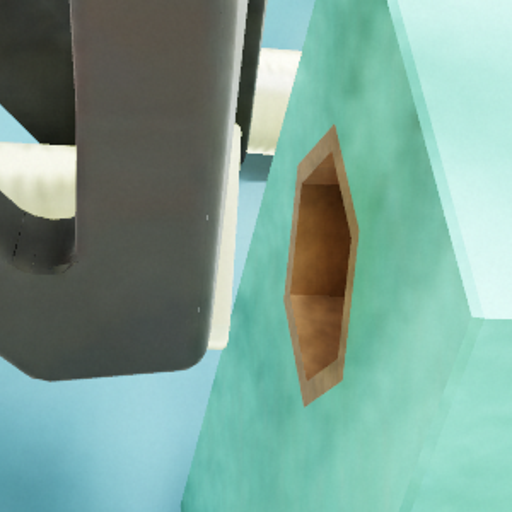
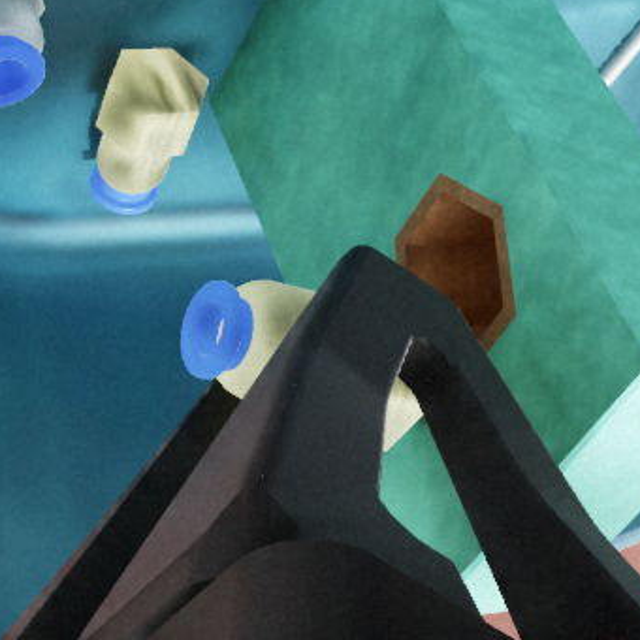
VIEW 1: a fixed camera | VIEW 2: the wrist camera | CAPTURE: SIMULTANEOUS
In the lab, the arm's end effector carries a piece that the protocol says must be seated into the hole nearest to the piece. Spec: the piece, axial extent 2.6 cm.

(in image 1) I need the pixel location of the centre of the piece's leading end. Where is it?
(234, 238)
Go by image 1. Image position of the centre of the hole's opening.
(319, 267)
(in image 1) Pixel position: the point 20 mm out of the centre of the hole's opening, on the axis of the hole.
(84, 257)
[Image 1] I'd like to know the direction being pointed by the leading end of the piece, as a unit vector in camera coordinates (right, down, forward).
[0.99, 0.06, -0.14]
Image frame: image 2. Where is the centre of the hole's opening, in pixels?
(451, 275)
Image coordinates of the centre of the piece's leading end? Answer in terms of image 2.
(392, 369)
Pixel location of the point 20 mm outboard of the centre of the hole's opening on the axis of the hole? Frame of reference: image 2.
(312, 274)
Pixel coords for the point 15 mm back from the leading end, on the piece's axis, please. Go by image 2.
(287, 346)
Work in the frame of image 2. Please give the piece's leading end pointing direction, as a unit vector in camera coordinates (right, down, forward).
[0.81, 0.28, 0.51]
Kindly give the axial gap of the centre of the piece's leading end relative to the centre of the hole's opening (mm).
9.7 mm
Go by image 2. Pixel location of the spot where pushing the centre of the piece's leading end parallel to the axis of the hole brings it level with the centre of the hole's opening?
(459, 367)
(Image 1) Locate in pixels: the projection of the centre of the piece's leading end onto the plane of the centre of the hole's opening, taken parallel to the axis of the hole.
(353, 243)
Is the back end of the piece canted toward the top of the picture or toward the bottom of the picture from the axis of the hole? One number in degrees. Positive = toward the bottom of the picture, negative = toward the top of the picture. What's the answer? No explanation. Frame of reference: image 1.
-1
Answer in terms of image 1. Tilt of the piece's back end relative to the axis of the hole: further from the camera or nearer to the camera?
further
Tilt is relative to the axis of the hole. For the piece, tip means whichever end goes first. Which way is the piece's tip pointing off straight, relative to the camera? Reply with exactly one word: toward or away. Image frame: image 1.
toward
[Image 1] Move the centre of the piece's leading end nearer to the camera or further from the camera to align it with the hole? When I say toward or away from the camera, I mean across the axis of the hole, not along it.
further
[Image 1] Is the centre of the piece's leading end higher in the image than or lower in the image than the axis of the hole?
higher
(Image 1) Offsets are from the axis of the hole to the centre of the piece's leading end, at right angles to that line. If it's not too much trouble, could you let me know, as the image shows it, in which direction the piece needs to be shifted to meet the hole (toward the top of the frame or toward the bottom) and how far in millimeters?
Toward the bottom of the frame, 2.1 mm
